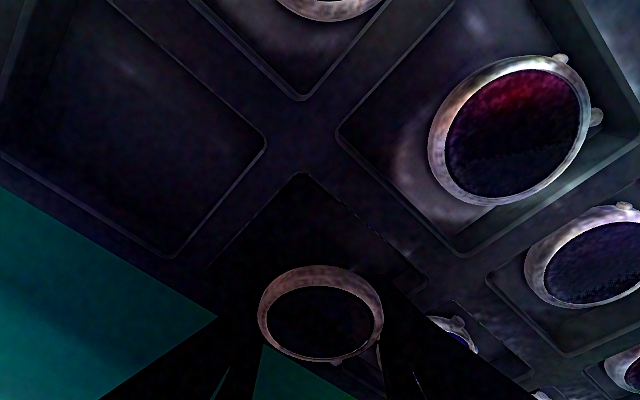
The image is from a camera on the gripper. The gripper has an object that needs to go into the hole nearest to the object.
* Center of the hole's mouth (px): [312, 280]
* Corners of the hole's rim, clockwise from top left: [300, 167], [432, 281], [320, 356], [196, 278]
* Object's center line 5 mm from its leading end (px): [320, 318]
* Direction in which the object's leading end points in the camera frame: [0.03, -0.46, 0.89]
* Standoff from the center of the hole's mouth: 4.0 mm
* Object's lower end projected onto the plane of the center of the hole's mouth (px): [320, 299]

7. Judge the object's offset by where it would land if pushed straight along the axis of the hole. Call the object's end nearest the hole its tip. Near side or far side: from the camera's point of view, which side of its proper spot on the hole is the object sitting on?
Far side

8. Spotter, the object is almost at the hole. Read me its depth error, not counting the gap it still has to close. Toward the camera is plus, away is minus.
-9.5 mm

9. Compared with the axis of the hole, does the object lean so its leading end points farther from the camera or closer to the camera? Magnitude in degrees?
Closer, 2°
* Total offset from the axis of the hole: 10.2 mm
